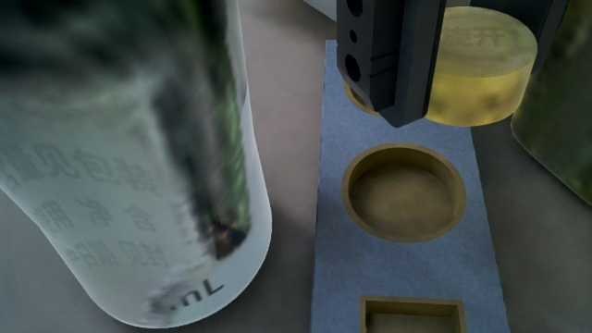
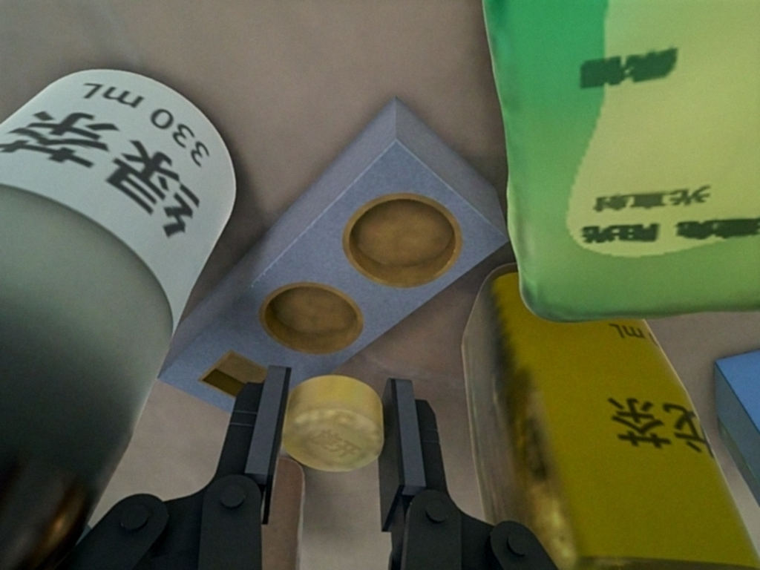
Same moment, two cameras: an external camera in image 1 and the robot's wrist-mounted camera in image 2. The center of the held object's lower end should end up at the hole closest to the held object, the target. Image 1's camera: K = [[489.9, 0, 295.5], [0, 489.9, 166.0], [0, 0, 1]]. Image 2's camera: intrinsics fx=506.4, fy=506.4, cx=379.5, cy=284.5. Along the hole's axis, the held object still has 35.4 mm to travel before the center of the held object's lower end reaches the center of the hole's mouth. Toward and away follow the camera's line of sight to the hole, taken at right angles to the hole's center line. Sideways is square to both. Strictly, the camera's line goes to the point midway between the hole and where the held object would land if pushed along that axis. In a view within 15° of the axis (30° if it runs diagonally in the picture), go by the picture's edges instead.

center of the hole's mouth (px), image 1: (402, 189)
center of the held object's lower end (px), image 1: (457, 88)
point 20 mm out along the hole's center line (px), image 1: (412, 146)
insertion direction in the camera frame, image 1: [0.04, 0.61, 0.79]
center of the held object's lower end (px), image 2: (334, 405)
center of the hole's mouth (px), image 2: (311, 320)
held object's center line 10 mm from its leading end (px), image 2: (331, 432)
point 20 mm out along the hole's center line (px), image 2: (304, 363)
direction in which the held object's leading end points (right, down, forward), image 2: [-0.01, -0.60, 0.80]
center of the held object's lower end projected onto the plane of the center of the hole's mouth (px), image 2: (342, 324)
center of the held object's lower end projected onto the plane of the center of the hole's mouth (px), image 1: (432, 173)
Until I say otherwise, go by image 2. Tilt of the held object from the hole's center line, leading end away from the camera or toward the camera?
away
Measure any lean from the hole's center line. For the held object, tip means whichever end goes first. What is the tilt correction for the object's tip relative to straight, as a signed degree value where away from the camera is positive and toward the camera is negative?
-4.4°
